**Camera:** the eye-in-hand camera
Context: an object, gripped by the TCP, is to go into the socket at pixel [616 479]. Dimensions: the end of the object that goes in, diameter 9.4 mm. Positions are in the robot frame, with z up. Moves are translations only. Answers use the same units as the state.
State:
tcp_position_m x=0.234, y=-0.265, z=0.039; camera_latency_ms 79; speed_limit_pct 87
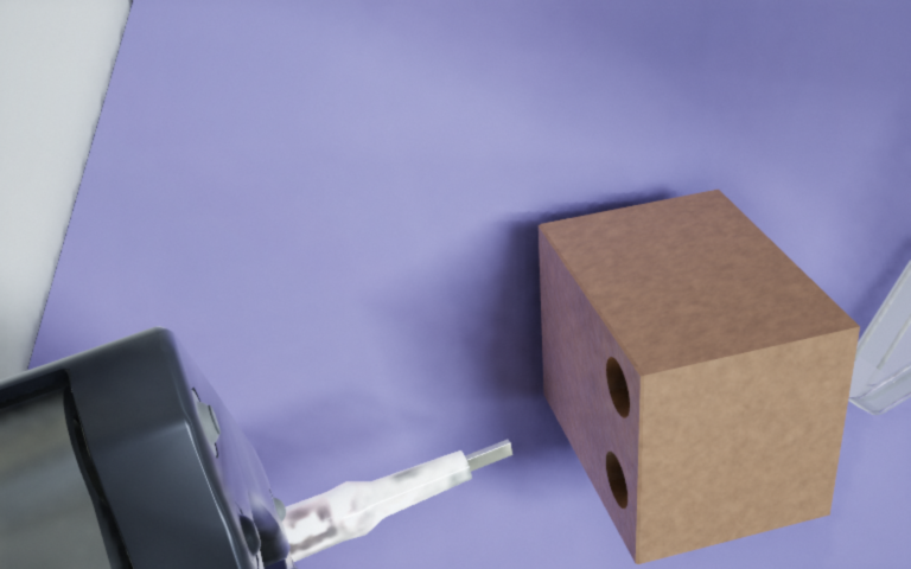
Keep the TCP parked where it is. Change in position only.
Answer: x=0.000, y=0.000, z=0.000
